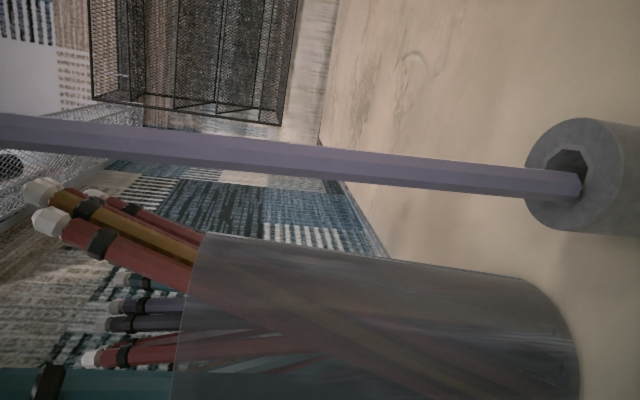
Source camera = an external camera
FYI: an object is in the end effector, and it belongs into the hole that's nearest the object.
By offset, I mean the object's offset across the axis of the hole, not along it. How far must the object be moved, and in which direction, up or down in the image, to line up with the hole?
2.8 mm up
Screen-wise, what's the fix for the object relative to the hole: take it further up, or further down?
Take it further up on the screen.
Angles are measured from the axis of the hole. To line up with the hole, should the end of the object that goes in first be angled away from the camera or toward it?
away
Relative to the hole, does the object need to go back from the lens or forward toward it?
Back from the lens, 4.1 mm.
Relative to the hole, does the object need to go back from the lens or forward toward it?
Back from the lens, 4.1 mm.
